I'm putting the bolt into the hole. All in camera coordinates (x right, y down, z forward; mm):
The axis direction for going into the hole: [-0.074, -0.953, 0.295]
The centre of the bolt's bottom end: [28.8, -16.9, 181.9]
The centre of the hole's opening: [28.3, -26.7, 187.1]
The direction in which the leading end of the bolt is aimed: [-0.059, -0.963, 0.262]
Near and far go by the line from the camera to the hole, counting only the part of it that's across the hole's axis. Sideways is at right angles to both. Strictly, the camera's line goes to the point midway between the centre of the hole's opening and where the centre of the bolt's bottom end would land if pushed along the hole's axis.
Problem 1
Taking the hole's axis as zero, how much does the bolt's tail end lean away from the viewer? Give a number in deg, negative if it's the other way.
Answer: 2

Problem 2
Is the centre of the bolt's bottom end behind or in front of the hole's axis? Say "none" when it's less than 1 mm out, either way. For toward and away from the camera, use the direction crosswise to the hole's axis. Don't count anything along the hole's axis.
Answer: in front

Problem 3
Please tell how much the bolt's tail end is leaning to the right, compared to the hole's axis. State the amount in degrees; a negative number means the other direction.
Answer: -1
